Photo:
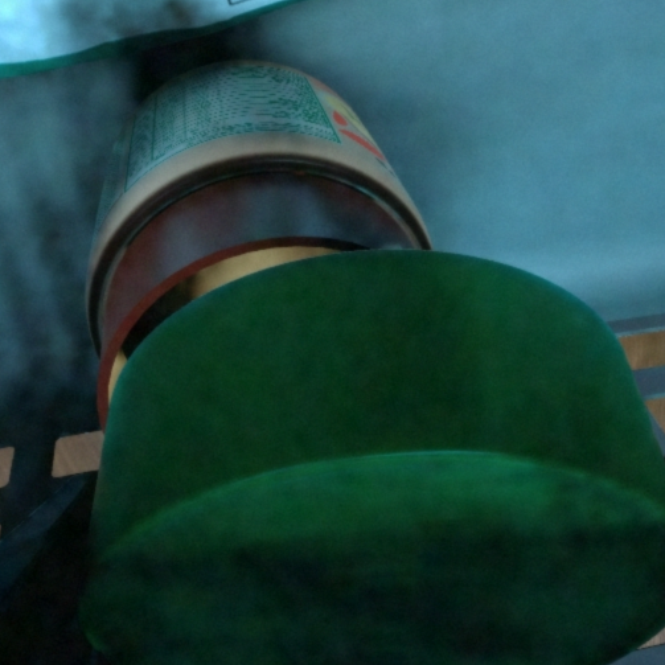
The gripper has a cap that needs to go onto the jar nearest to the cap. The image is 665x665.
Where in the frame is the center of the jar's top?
(286, 395)
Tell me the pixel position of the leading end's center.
(371, 435)
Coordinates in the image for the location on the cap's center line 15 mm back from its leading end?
(382, 544)
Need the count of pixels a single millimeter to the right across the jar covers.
6.2
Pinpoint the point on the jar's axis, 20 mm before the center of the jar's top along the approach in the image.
(304, 487)
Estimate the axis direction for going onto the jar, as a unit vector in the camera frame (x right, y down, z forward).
[-0.19, -0.50, 0.84]
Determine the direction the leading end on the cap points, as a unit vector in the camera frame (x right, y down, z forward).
[-0.05, -0.68, 0.73]
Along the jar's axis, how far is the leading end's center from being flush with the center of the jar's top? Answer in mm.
24.1 mm
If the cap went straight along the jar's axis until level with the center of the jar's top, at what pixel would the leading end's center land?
(337, 328)
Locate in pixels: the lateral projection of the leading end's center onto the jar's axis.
(309, 509)
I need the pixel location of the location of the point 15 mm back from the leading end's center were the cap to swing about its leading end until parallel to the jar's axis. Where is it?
(400, 526)
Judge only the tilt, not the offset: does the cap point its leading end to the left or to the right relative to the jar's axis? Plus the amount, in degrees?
10 degrees right
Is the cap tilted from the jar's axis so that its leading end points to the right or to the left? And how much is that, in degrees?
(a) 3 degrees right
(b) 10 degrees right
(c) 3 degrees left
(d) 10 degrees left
b
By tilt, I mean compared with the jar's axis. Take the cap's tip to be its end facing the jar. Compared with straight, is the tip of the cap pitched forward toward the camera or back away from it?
The tip is pitched forward toward the camera.
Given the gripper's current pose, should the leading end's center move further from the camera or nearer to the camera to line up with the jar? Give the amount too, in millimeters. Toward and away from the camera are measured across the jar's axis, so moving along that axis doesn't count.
10.5 mm further
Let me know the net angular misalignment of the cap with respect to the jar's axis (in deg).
15
